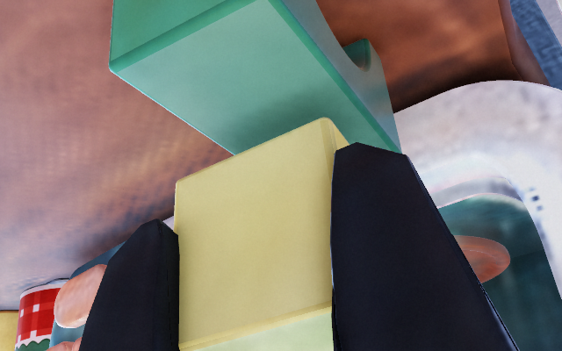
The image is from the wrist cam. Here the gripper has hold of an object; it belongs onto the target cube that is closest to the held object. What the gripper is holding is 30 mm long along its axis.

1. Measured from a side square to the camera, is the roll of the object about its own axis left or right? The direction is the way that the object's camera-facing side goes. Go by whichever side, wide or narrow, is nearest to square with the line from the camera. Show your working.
Across its leading end, its midline runs from (221, 215) to (363, 159)
Square to the camera, that would run from (207, 197) to (369, 180)
So it's rolled about 26° left
=> left

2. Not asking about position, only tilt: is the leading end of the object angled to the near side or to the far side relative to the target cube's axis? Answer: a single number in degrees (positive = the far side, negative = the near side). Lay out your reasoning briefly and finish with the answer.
Leading end at (288, 189)
20 mm back along its center line: (299, 291)
If it were straight, that would be at (300, 297)
The difference has a component of 4.6 px to the near side
At about 1.48 px/mm, that's 4.6 / 1.48 = 3.1 mm
Its rear end leans asin(3.1 / 20) = 9° that way, so its leading end points to the far side
=> 9

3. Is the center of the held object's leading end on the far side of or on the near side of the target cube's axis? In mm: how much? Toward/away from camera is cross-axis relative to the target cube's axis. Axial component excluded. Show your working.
Leading end at (288, 189), target cube at (282, 123)
Gap along the axis ≈ 13.1 mm
Pushed straight on, it lands at (281, 128)
Its miss has a component of 5.0 px to the far side
Scale that way ≈ 2.79 px/mm
Offset = 5.0 / 2.79 = 1.8 mm
=> 1.8 mm to the far side

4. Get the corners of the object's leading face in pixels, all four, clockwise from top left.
(172, 179), (327, 111), (392, 197), (261, 243)

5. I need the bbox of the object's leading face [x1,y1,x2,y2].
[172, 111, 392, 243]

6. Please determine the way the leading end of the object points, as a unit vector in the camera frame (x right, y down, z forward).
[-0.08, -0.81, 0.59]

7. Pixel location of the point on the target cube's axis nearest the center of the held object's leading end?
(289, 184)
